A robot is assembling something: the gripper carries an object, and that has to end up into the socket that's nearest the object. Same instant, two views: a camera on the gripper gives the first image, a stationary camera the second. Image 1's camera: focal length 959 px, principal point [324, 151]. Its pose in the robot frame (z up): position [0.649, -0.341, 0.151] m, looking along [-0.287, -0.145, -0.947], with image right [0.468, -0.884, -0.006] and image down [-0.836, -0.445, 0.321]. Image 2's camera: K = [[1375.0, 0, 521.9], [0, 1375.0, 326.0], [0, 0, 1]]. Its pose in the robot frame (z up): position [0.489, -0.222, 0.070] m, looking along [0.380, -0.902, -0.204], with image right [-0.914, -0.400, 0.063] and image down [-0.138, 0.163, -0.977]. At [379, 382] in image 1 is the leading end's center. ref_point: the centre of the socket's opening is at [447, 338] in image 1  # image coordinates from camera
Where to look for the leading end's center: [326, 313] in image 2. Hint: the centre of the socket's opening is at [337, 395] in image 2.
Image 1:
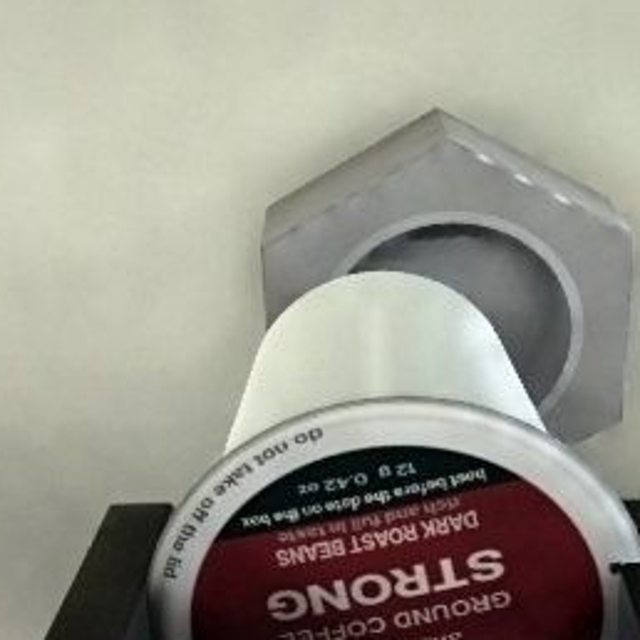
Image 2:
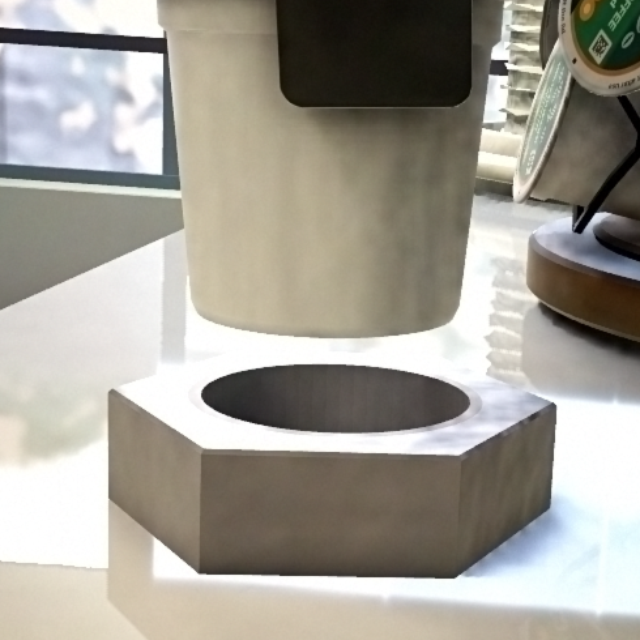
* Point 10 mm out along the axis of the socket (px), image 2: [339, 329]
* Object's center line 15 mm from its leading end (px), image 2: [328, 205]
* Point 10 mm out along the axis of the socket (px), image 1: [455, 372]
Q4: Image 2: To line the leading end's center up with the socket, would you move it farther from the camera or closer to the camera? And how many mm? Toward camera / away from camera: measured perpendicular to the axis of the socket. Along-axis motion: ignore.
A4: 11.4 mm farther
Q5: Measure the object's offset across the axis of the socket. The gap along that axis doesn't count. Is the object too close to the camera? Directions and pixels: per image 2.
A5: Yes.
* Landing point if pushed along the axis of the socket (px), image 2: [323, 416]
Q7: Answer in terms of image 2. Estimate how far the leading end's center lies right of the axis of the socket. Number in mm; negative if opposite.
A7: -1.9
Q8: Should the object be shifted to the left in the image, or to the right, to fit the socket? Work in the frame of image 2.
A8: It should be shifted to the right.
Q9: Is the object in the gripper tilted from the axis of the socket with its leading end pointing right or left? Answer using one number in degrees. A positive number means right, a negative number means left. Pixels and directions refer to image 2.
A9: 0.8
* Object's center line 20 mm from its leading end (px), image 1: [386, 469]
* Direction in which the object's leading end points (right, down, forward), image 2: [-0.05, 0.98, 0.21]
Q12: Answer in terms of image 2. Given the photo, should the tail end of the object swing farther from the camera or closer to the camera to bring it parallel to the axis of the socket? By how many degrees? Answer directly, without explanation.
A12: 0.2° farther
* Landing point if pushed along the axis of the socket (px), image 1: [374, 330]
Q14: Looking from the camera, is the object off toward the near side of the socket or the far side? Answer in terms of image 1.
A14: Near side
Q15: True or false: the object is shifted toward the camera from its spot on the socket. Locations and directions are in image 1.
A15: True
